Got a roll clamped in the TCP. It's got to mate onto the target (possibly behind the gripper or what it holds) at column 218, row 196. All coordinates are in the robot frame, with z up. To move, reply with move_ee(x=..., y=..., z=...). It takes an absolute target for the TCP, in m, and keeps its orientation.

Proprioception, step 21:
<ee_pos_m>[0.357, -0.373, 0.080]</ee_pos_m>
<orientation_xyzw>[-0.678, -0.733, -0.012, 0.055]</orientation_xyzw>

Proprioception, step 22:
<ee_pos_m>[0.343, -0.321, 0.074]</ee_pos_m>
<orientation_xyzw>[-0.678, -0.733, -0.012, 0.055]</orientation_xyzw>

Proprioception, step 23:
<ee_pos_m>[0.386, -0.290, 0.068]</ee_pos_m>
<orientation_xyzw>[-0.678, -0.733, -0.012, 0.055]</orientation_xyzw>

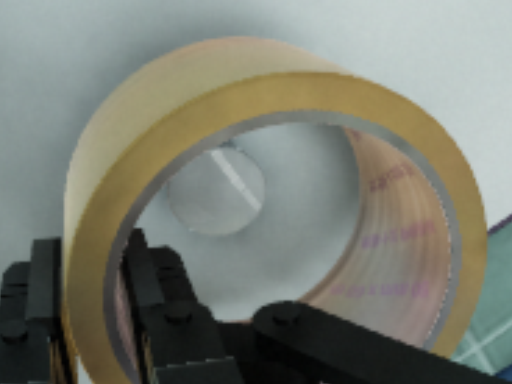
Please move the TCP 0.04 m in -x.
move_ee(x=0.346, y=-0.290, z=0.068)
